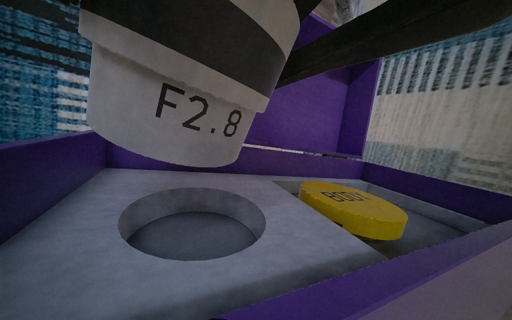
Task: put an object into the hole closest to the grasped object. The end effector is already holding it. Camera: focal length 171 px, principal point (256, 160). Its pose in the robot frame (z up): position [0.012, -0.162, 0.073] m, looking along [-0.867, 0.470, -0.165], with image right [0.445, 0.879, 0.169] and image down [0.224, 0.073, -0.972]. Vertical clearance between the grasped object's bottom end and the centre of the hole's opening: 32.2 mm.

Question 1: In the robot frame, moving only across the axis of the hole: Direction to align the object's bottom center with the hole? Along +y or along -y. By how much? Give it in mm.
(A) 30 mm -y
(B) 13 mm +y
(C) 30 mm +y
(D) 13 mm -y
B
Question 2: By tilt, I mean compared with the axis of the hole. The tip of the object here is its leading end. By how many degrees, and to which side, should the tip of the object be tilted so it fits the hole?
10° to the right
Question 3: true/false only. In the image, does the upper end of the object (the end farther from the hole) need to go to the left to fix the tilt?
true
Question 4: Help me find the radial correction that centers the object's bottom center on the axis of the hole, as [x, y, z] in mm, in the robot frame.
[0.7, 12.7, 0.0]
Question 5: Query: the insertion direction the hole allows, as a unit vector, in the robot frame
[0.00, 0.00, -1.00]
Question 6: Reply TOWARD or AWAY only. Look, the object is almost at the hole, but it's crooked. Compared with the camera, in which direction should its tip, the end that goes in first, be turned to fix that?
TOWARD
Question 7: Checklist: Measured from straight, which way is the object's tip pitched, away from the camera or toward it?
The tip is pitched 13° away from the camera.
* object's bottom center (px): (176, 134)
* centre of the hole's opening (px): (201, 211)
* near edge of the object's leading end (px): (160, 162)
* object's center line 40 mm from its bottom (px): (210, 15)
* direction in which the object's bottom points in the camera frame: [-0.40, 0.86, 0.31]
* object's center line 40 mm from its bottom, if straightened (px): (187, 16)
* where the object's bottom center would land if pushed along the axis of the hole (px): (169, 212)
